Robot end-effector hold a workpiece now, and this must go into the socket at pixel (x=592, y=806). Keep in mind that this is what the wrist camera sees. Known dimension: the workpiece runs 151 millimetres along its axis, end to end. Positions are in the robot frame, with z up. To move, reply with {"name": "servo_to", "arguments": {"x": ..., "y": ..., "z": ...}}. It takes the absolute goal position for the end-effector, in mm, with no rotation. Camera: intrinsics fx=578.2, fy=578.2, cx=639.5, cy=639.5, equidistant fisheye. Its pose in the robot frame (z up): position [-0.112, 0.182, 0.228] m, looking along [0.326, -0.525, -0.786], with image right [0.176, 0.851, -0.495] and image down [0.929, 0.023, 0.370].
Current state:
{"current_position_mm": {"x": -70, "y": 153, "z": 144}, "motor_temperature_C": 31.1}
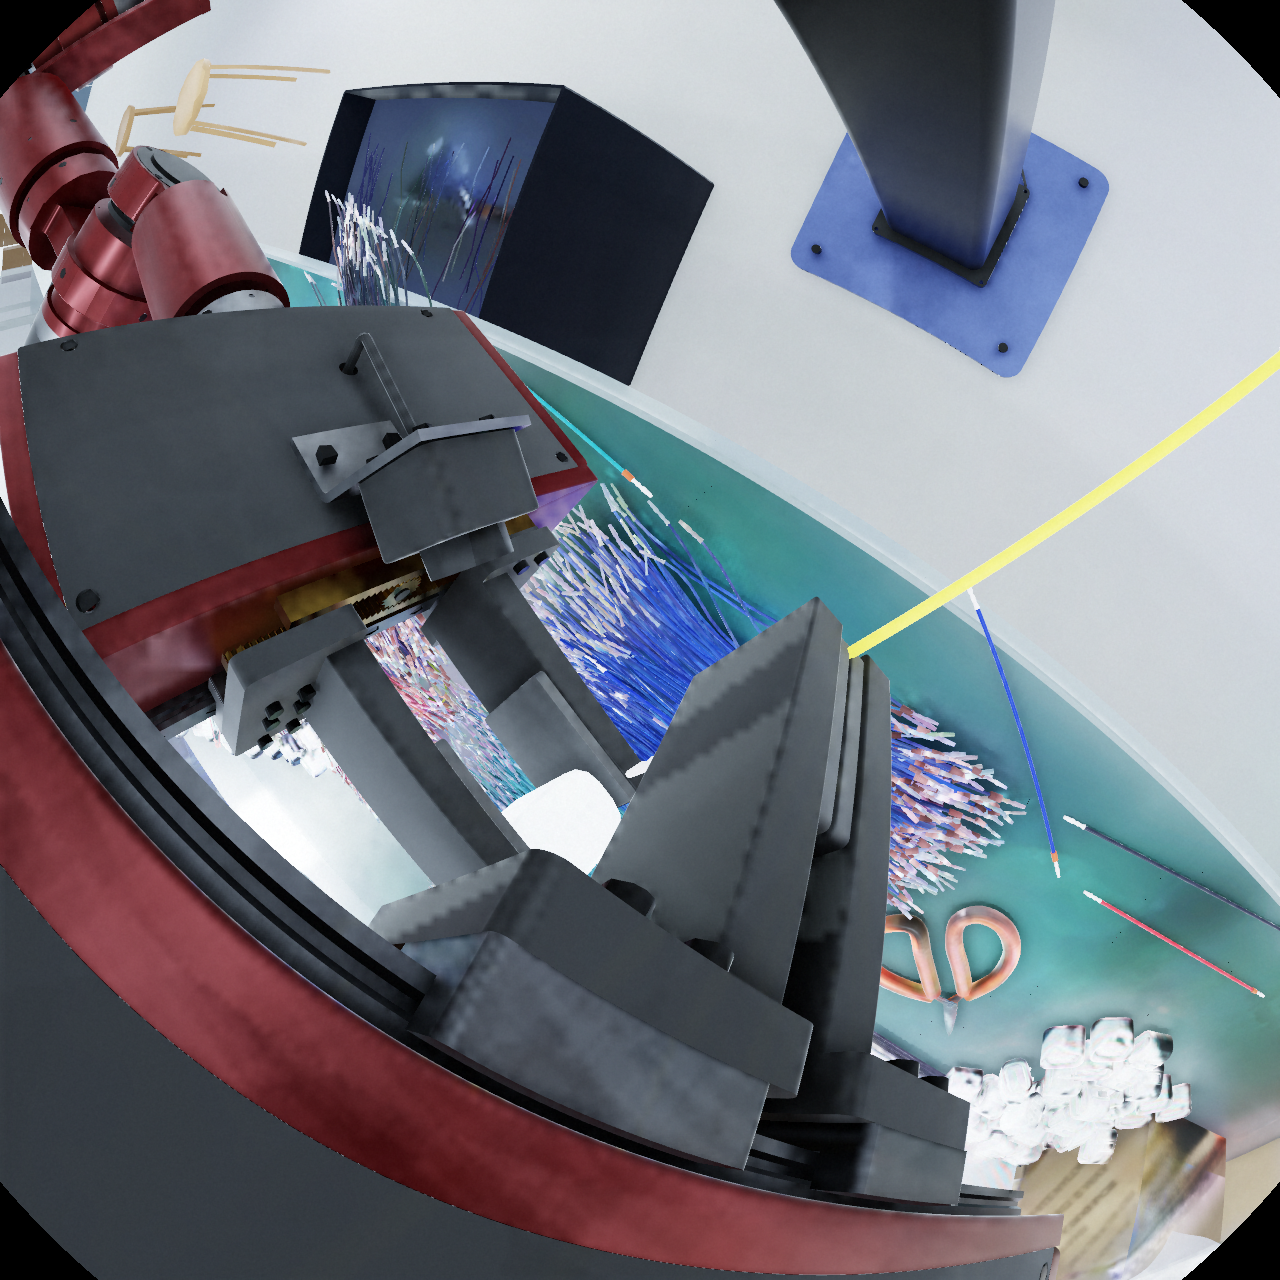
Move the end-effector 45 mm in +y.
{"name": "servo_to", "arguments": {"x": -70, "y": 198, "z": 144}}
